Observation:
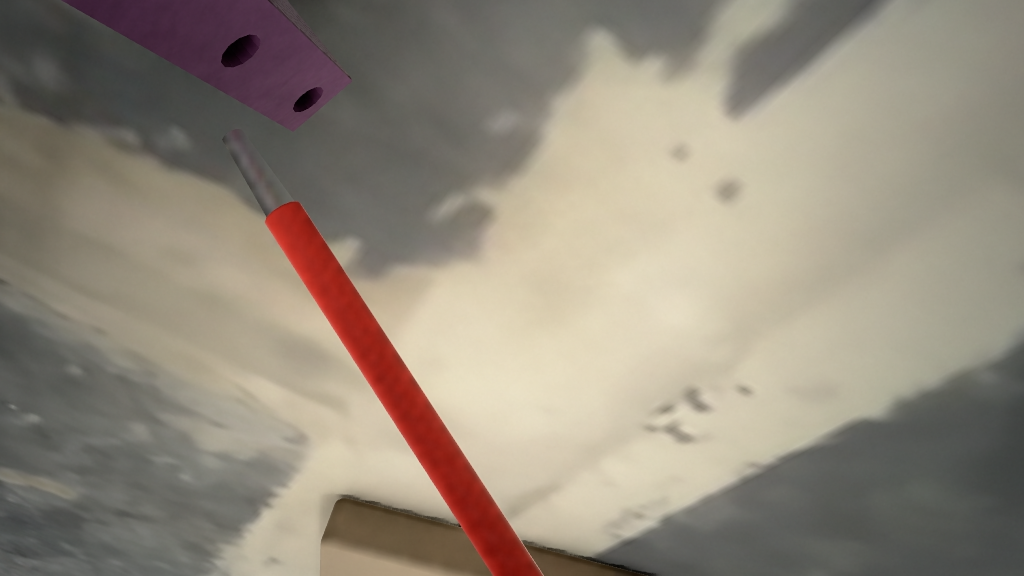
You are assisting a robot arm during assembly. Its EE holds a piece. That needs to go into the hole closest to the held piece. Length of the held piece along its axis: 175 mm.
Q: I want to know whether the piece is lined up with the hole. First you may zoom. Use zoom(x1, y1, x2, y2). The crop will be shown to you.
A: zoom(0, 0, 430, 430)
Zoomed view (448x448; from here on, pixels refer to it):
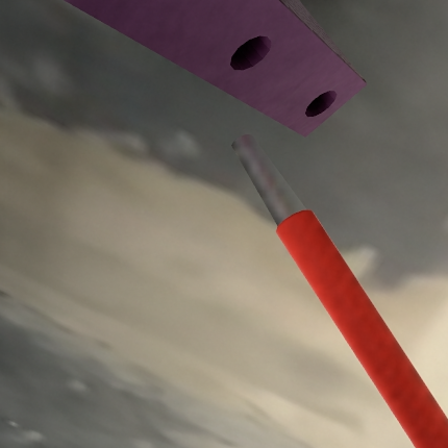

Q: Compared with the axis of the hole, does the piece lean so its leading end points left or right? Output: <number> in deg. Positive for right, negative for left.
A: 6

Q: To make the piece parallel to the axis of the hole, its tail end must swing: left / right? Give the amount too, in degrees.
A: 6 deg right

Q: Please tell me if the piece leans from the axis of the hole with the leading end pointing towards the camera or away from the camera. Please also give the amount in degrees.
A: 1 deg away

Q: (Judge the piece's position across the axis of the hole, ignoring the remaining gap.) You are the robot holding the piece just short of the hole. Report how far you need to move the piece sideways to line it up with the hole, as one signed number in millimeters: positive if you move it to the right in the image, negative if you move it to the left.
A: +9.1 mm

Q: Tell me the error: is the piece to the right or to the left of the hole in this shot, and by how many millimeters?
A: To the left, 9.1 millimeters

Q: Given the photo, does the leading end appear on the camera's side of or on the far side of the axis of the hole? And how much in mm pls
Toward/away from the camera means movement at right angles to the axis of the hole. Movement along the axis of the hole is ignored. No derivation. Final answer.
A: 4.7 mm to the camera's side

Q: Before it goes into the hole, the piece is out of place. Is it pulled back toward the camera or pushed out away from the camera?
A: Pulled back

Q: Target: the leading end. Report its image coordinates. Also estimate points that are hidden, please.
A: (241, 140)

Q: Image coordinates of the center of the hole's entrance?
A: (251, 53)

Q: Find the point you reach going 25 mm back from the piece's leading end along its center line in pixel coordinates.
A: (335, 284)

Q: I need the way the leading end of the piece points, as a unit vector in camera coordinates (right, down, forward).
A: [-0.56, -0.83, 0.09]

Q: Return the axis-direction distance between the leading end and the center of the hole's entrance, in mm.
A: 12.1

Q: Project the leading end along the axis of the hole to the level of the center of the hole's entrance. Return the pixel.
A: (190, 77)

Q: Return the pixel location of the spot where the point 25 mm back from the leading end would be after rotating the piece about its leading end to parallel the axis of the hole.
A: (350, 274)
